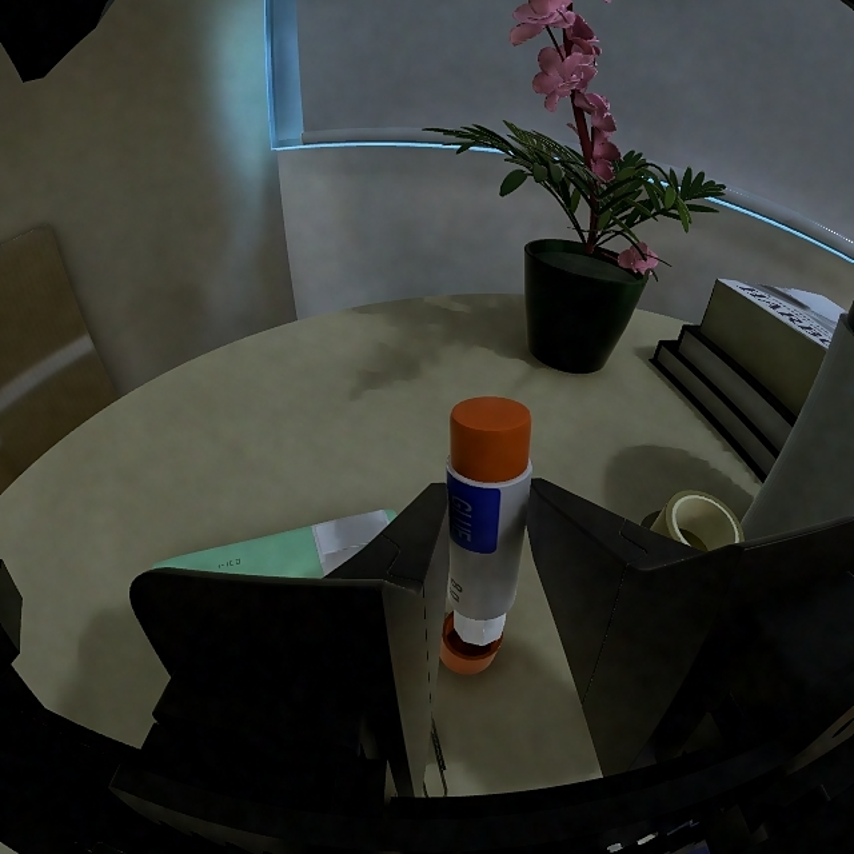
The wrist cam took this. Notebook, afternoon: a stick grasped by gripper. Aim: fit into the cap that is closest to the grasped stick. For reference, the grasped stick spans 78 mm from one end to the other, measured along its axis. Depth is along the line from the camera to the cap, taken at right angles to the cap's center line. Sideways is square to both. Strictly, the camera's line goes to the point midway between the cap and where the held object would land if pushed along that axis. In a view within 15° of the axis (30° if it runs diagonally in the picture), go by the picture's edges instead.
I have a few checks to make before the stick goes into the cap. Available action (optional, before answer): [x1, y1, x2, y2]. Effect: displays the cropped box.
[330, 460, 570, 700]
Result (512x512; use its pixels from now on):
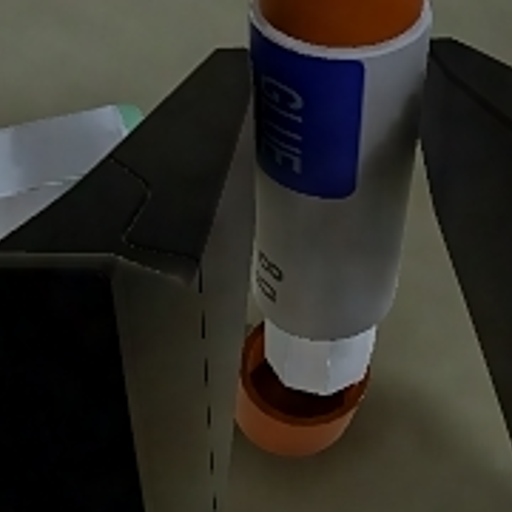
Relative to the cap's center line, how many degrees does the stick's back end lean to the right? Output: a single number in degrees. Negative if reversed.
-9
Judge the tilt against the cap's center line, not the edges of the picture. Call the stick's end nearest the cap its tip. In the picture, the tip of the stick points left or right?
right
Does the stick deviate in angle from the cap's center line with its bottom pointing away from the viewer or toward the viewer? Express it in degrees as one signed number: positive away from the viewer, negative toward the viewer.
-11
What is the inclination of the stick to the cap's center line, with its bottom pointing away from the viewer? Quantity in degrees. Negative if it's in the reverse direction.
-11
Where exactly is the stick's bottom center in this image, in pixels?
(319, 351)
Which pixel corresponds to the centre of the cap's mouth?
(304, 366)
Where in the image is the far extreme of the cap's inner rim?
(321, 319)
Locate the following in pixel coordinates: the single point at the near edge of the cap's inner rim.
(286, 415)
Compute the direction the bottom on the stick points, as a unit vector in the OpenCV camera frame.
[0.04, 0.89, 0.46]
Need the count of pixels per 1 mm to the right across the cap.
6.1
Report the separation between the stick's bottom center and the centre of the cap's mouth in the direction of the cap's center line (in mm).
6.4
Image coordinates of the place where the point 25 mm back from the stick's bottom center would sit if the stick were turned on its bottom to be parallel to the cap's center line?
(344, 281)
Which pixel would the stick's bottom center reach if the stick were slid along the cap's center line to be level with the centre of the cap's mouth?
(314, 366)
